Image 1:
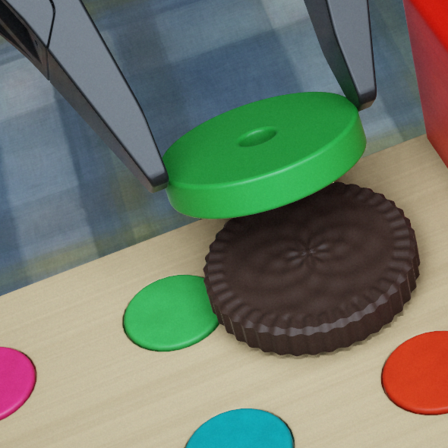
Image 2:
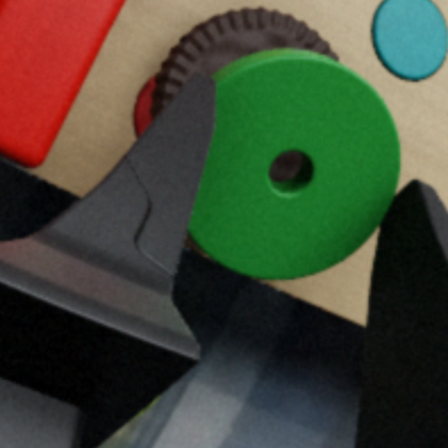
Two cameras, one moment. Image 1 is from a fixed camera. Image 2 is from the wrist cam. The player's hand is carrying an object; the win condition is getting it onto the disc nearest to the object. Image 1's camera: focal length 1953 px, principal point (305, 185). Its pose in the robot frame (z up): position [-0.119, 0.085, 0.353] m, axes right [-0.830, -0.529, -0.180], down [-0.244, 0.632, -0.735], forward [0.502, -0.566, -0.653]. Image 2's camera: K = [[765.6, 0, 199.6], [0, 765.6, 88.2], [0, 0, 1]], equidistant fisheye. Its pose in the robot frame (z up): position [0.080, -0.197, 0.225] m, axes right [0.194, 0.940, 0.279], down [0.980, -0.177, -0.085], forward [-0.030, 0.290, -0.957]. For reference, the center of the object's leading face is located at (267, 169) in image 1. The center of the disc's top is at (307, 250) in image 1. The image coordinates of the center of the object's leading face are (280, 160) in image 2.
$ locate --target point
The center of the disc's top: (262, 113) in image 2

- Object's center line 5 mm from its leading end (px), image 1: (260, 148)
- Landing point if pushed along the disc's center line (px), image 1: (282, 225)
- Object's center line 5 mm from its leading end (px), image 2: (287, 168)
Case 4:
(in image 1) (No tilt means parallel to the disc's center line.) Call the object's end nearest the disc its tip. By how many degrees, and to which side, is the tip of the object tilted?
4° to the right
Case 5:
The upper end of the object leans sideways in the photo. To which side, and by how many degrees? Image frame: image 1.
Left, 4°
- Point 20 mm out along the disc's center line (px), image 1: (289, 179)
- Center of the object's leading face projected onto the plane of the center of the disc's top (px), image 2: (251, 160)
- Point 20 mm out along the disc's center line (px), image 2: (300, 107)
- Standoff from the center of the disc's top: 16 mm
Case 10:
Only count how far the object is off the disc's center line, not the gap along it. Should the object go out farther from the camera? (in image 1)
No
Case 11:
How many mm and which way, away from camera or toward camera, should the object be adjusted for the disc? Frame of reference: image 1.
9 mm toward the camera.
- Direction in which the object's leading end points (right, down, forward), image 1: [0.28, 0.88, 0.38]
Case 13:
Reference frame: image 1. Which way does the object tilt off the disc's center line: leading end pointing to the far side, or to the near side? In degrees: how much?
18 deg to the near side
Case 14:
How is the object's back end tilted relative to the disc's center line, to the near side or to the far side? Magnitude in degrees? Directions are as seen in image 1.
18 deg to the far side
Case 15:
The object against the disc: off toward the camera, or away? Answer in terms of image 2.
toward the camera
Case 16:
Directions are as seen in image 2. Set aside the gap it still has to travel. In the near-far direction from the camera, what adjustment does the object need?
Move it farther from the camera.
